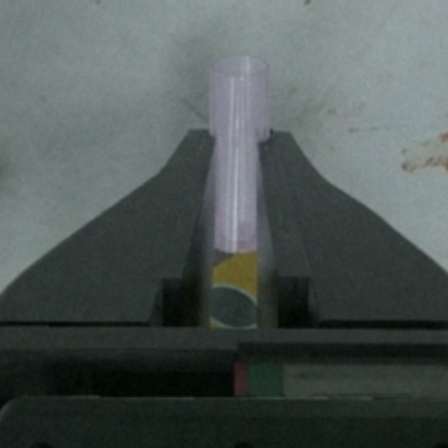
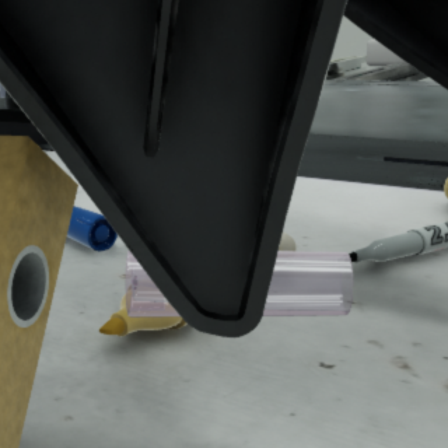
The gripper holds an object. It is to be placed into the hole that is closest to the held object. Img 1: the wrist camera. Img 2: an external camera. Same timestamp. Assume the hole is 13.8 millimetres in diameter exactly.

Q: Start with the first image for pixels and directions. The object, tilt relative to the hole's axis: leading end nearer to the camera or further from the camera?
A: further
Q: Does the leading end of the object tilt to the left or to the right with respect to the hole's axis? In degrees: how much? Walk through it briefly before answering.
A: Leading end at (238, 236)
30 mm back along its center line: (239, 111)
If it were straight, that would be at (284, 117)
The difference has a component of 43.0 px to the left
At about 4.96 px/mm, that's 43.0 / 4.96 = 8.7 mm
Its tail end leans asin(8.7 / 30) = 17° that way, so its leading end points to the right
Answer: right, 17°
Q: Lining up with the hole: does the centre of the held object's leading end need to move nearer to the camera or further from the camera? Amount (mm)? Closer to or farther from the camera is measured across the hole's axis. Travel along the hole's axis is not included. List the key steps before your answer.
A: The first image: leading end at (238, 236), hole at (230, 306)
The second image: leading end at (128, 283), hole at (29, 286)
Let g be the gap along the axis, d the offset away from the first image's camera, and s the offset to the right in the first image
s ≈ -4.2 mm
In the first image it looks 14.4 mm out along the axis: 0.81 g + 0.59 d + 0.01 s = 14.4
In the second image it looks -3.3 mm across the axis (down is positive): 0.98 d + 0.19 s = -3.3
Solving: g = 19.7 mm, d = -2.6 mm
Answer: further, 2.6 mm
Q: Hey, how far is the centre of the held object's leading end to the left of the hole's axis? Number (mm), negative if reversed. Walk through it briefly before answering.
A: Leading end at (238, 236), hole at (230, 306)
Gap along the axis ≈ 19.7 mm
Pushed straight in, it lands at (211, 306)
Its miss has a component of 18.3 px to the left
Scale that way ≈ 4.4 px/mm
Offset = 18.3 / 4.4 = 4.2 mm
Answer: 4.2
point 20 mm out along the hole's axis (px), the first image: (258, 236)
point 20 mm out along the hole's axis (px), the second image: (120, 299)
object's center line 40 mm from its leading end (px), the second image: (347, 283)
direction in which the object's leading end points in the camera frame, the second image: [-0.98, 0.00, 0.19]
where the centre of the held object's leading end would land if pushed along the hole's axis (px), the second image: (39, 271)
